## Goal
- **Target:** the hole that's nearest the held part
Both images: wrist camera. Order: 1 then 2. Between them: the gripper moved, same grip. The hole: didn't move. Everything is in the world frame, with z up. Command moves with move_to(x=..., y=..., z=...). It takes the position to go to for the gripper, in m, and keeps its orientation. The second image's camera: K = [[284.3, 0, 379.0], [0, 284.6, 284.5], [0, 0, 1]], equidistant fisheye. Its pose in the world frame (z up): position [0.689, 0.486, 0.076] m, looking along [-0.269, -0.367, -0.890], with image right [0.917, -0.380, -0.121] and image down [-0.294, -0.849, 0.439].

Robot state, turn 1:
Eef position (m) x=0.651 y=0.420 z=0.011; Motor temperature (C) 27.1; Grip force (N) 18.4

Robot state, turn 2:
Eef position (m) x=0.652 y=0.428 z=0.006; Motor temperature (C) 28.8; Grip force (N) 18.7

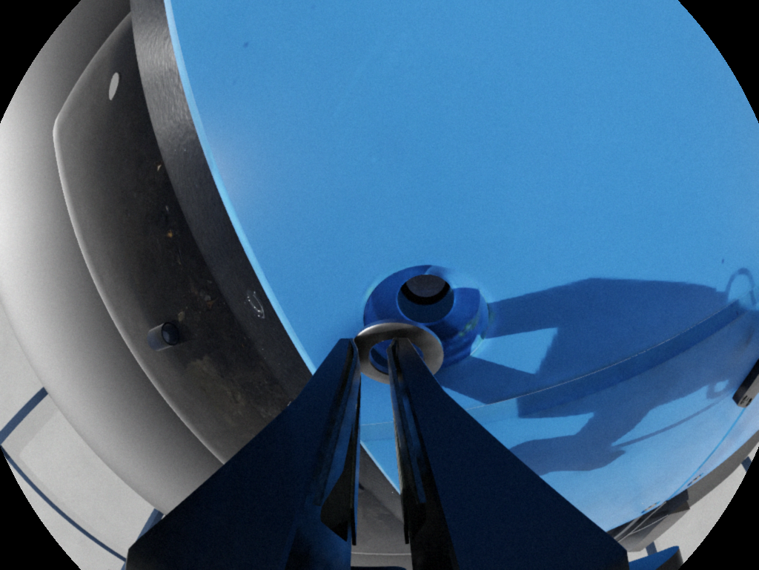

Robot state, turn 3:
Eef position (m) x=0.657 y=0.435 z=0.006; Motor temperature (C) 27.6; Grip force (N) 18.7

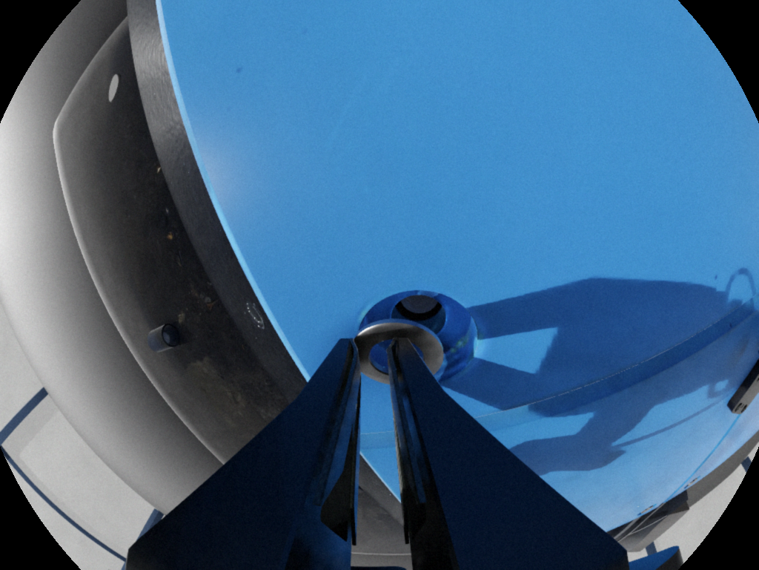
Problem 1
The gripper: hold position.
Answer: move_to(x=0.657, y=0.435, z=0.006)
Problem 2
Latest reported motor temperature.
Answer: 27.6 C
